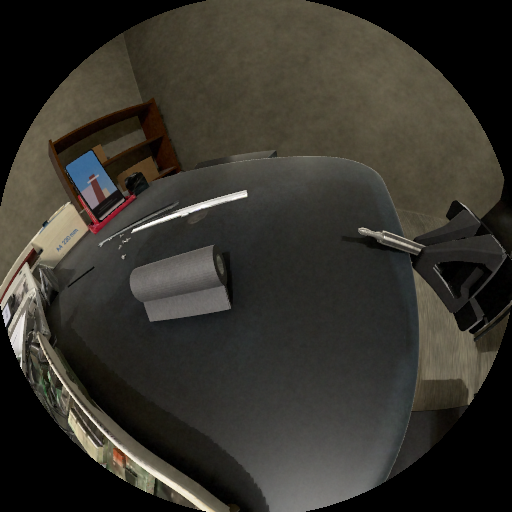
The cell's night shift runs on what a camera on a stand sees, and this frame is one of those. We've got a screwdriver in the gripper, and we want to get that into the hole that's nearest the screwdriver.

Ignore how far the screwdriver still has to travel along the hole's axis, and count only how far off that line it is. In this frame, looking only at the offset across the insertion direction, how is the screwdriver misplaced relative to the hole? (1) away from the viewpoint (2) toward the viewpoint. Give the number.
2
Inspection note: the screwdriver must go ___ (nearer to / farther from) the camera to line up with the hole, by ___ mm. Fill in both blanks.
Farther from, 3.0 mm
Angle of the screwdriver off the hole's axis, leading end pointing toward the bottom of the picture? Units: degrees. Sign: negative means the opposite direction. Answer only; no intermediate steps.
-24
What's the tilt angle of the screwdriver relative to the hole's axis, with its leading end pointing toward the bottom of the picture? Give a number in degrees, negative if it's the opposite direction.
-24
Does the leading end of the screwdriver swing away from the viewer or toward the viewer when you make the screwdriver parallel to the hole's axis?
away
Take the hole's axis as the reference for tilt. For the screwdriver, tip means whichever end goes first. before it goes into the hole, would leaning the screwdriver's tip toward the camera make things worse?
yes
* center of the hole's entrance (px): (220, 265)
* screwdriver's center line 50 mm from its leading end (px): (420, 250)
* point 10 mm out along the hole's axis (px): (241, 259)
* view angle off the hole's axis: 75 deg
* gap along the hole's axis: 65.1 mm
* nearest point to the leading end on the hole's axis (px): (355, 231)
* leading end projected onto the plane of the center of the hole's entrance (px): (218, 264)
